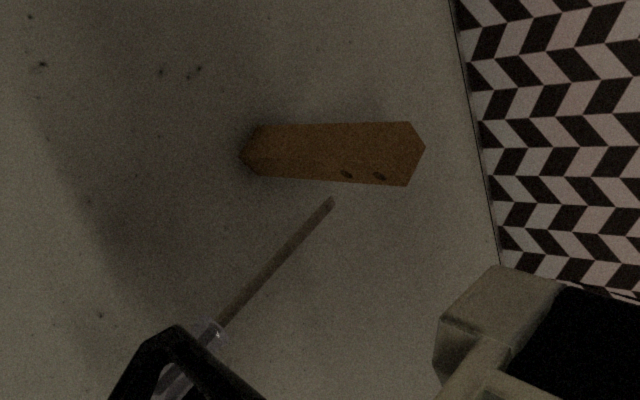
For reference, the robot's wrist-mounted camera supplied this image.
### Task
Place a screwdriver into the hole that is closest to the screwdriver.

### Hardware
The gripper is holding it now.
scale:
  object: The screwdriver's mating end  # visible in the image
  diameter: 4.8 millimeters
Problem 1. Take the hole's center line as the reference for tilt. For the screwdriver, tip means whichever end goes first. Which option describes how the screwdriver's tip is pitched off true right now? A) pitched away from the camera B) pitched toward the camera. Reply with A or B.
A
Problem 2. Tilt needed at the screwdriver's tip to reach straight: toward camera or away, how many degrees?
Toward, 11°
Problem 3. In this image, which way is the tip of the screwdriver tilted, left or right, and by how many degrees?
Right, 12 degrees
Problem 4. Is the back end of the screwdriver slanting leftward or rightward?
It slants leftward.
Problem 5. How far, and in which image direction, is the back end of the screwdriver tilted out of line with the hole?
12° to the left
